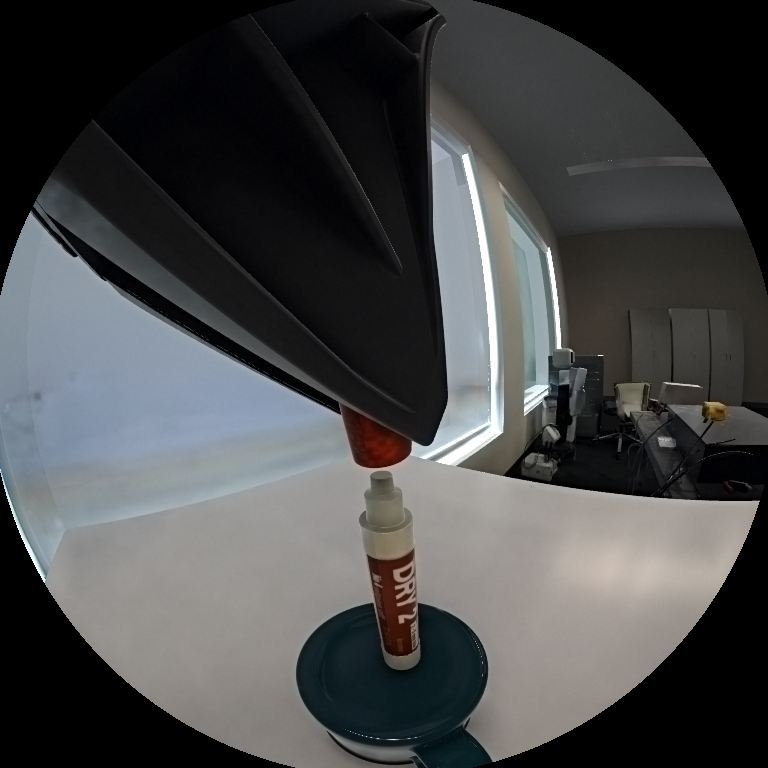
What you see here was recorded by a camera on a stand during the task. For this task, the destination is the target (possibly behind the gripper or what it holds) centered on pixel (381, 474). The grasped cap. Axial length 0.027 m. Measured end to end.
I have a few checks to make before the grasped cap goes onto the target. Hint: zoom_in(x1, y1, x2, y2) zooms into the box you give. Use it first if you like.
zoom_in(310, 390, 460, 540)
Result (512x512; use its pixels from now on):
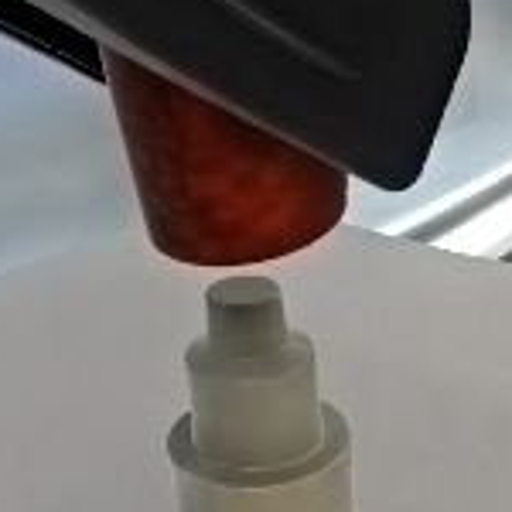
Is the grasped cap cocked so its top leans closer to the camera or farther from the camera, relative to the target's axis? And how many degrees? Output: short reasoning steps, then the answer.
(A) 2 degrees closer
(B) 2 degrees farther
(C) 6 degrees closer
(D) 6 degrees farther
Bottom at (248, 216)
10 mm back along its center line: (224, 86)
If it were straight, that would be at (240, 80)
The difference has a component of 3.0 px closer to the camera
At about 3.02 px/mm, that's 3.0 / 3.02 = 1.0 mm
Its top leans asin(1.0 / 10) = 6° that way, so its bottom points farther from the camera
Final answer: C
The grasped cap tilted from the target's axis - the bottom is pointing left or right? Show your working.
Bottom at (248, 216)
10 mm back along its center line: (224, 86)
If it were straight, that would be at (240, 80)
The difference has a component of 16.0 px left
At about 14.54 px/mm, that's 16.0 / 14.54 = 1.1 mm
Its top leans asin(1.1 / 10) = 6° that way, so its bottom points right
Final answer: right
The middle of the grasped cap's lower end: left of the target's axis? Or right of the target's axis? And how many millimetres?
0.8 mm right
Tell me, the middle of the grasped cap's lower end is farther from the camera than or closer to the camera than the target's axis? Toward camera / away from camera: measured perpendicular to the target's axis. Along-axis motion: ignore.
closer
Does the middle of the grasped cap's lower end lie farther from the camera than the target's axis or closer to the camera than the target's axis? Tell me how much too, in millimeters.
11.5 mm closer
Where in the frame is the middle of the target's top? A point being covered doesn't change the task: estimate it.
(243, 288)
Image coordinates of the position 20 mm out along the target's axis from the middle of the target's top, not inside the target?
(228, 65)
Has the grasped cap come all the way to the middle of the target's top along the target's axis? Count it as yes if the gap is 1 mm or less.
no
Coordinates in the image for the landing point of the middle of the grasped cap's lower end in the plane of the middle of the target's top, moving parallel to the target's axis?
(257, 350)
